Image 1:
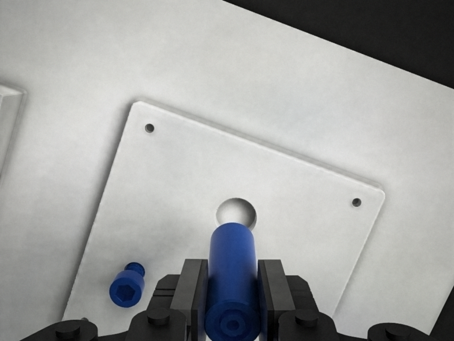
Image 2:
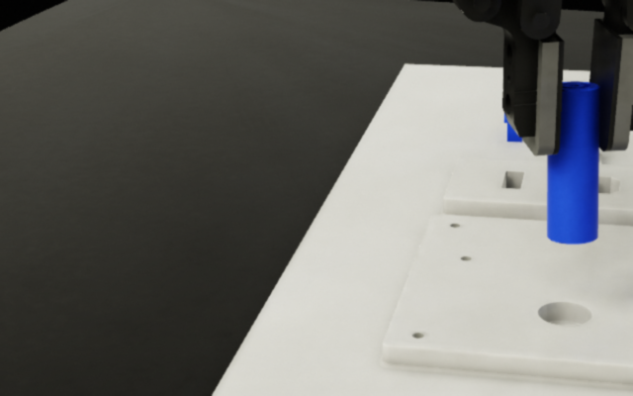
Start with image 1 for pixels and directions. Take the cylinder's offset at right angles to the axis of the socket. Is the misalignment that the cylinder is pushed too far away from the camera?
Yes

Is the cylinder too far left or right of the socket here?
left

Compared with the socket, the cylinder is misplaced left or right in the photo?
Left

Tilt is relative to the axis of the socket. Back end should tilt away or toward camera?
toward
